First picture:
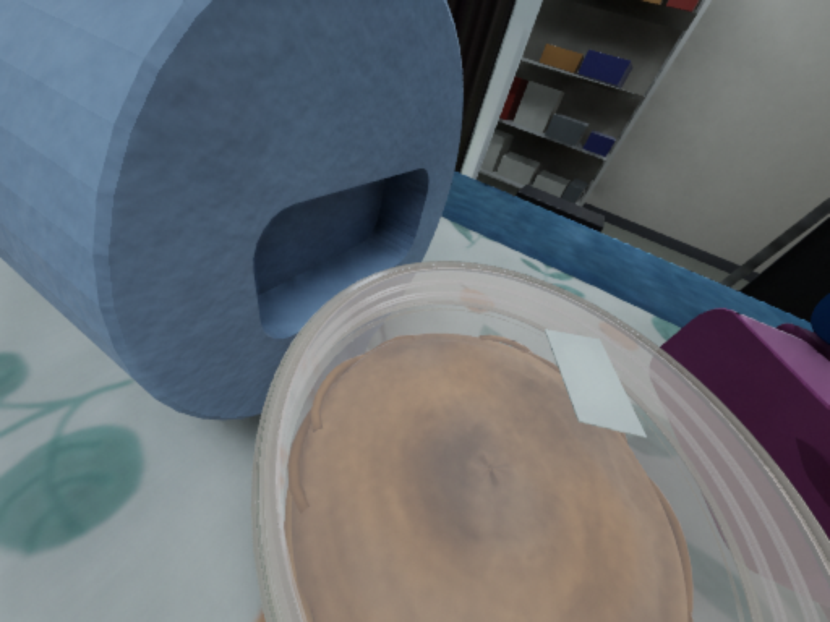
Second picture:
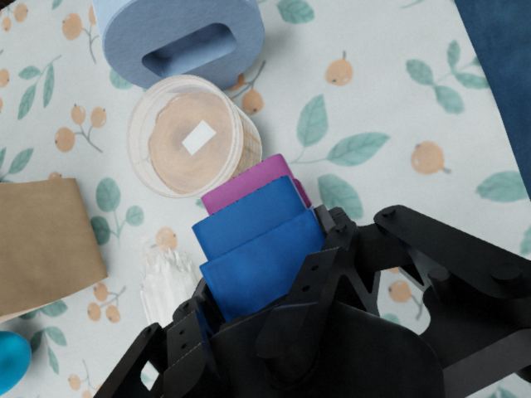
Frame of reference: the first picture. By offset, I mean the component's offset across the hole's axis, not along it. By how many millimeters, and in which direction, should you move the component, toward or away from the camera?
11 mm toward the camera
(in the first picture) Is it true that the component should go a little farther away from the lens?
No
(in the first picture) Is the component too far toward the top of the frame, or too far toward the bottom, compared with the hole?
Too far toward the top
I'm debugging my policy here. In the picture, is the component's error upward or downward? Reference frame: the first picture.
Upward
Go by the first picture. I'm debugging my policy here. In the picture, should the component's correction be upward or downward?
Downward
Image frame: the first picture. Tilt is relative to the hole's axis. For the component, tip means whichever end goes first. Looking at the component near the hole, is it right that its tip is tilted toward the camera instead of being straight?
Yes
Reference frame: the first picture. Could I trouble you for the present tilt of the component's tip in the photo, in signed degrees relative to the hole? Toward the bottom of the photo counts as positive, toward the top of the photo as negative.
+5°
